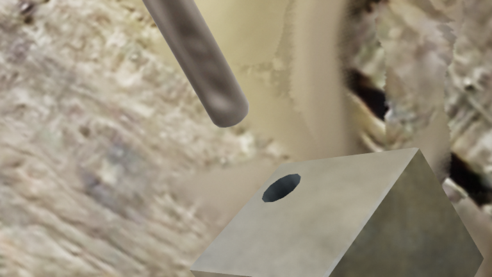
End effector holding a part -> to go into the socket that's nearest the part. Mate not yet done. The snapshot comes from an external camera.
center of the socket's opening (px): [281, 187]
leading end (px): [236, 122]
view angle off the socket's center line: 67°
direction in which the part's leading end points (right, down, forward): [0.46, 0.79, 0.40]
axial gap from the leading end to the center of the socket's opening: 25.5 mm
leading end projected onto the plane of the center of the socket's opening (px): [282, 188]

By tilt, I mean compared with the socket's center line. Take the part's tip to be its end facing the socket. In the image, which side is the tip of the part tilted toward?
Left

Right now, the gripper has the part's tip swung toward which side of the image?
Left

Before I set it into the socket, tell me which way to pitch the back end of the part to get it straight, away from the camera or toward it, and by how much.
Away from the camera by 6°

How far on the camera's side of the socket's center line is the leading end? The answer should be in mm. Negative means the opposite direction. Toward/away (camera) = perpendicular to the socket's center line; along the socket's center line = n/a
0.6
